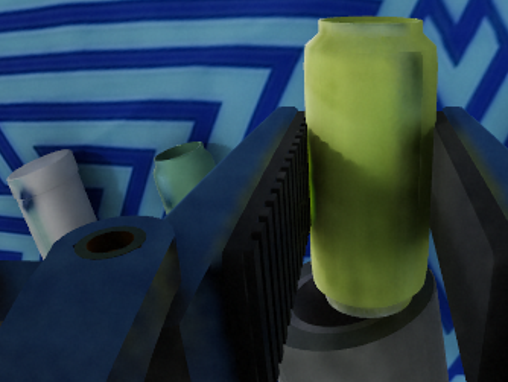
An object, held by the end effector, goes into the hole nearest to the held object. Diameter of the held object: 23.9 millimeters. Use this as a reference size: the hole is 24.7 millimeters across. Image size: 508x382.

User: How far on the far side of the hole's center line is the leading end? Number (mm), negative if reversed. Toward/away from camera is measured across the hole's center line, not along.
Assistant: -6.5
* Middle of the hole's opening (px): x=344, y=293
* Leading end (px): x=369, y=293
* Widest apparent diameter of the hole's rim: 110 px
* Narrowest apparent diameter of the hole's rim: 58 px
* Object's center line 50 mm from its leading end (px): x=370, y=52
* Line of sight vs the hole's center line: 58°
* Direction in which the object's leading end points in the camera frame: [0.01, 0.89, 0.47]
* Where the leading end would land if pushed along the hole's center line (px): x=371, y=303
